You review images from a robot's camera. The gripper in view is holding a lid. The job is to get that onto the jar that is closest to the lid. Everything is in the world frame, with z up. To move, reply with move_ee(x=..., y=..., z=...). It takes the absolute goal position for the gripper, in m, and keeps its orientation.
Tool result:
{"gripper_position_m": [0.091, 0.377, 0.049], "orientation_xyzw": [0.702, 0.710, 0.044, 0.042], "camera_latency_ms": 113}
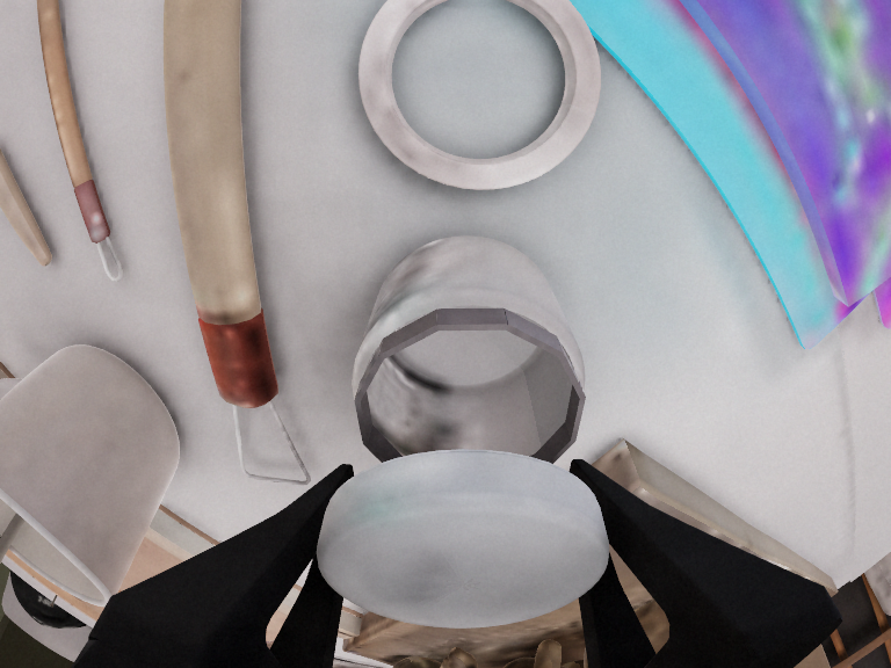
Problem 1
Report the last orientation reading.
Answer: [0.702, 0.710, 0.044, 0.042]
